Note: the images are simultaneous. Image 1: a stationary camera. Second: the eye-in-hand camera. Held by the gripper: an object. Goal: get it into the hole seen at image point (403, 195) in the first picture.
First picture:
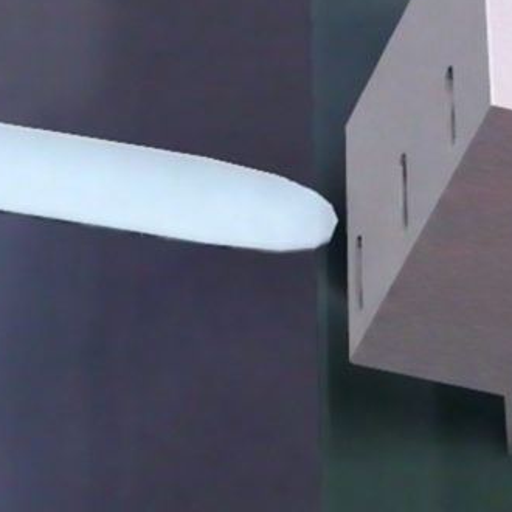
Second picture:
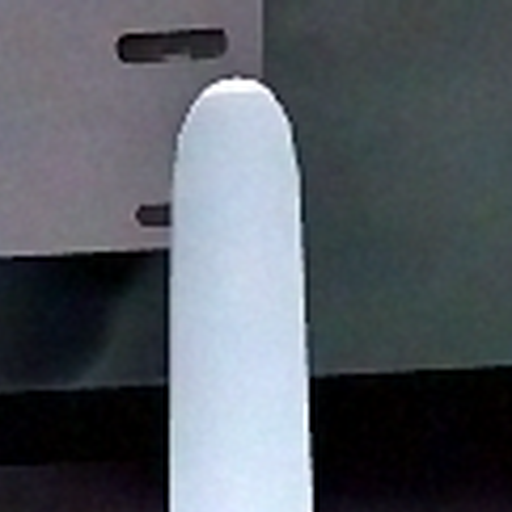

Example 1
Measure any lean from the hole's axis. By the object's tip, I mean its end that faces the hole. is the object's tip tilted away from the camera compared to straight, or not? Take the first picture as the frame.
no

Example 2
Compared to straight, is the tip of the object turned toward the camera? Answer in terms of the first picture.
Yes

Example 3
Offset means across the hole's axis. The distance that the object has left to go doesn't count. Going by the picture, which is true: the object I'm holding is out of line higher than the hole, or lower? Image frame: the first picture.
lower

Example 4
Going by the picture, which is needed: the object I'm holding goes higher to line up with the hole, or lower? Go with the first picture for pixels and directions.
higher

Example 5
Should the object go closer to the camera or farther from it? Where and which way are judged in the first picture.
Farther

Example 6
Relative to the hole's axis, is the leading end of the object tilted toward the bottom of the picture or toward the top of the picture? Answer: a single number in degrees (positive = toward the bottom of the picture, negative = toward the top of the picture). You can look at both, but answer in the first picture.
-3

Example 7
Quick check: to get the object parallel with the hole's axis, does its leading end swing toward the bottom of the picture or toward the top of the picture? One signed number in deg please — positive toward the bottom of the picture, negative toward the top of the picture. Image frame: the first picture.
3
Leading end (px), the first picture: [335, 224]
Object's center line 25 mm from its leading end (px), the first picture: [199, 201]
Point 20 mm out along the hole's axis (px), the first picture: [298, 171]
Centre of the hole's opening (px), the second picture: [172, 47]
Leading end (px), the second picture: [233, 87]
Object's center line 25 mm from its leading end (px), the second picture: [235, 193]
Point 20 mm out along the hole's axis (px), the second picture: [170, 116]
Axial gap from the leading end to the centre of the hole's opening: 13.0 mm
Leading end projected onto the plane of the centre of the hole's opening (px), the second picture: [233, 43]
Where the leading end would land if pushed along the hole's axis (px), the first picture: [404, 239]
